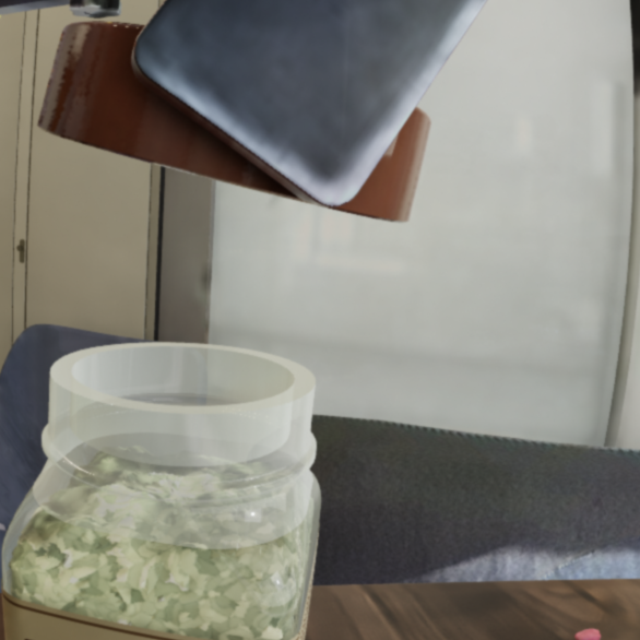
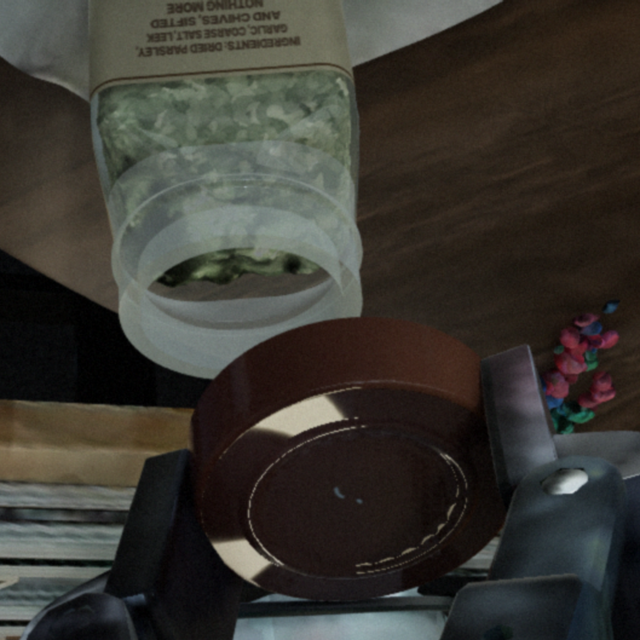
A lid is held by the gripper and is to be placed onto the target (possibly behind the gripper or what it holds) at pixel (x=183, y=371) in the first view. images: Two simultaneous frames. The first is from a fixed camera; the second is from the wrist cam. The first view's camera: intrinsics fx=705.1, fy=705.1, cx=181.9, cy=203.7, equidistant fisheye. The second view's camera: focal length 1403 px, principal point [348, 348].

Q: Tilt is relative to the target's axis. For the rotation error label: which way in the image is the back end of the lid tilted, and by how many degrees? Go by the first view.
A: Right, 12°

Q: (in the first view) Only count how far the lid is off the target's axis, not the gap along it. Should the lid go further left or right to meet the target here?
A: left

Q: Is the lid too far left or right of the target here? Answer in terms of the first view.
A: right

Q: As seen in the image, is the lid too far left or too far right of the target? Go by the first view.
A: Too far right

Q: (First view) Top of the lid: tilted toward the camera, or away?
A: Toward

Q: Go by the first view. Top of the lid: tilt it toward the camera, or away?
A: Away

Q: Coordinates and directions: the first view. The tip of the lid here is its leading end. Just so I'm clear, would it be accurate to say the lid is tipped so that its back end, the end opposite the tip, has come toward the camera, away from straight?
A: Yes

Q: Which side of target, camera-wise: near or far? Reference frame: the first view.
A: Near.

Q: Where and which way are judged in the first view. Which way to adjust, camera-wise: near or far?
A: Far.

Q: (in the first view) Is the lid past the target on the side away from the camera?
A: No
